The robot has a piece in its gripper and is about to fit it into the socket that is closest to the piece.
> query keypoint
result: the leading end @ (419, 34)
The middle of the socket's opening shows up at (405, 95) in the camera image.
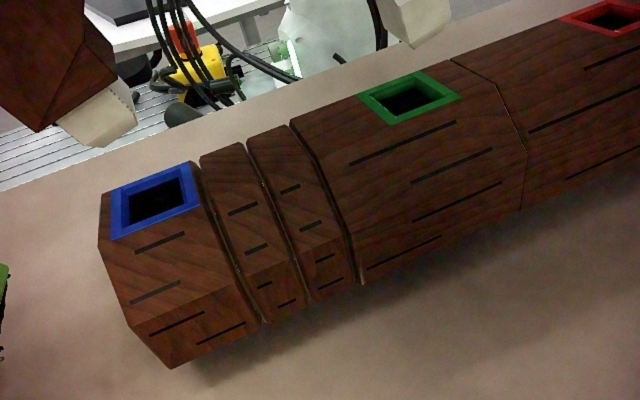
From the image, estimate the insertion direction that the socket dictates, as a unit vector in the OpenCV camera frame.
[0.19, 0.73, 0.65]
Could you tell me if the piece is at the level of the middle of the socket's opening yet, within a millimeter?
no
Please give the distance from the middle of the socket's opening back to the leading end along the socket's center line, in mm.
15.6 mm
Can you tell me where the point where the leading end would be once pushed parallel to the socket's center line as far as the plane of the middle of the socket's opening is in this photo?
(421, 90)
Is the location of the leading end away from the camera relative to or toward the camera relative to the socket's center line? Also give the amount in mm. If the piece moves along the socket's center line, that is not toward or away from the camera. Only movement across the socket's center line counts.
away, 1.7 mm
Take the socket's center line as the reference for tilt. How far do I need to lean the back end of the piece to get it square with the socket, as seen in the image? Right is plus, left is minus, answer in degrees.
10°
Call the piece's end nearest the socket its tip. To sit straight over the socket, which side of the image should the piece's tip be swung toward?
Left
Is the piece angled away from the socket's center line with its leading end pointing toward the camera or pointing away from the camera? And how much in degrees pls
away, 12 degrees
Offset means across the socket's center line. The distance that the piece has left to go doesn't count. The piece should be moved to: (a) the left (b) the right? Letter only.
a
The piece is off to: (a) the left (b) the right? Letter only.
b
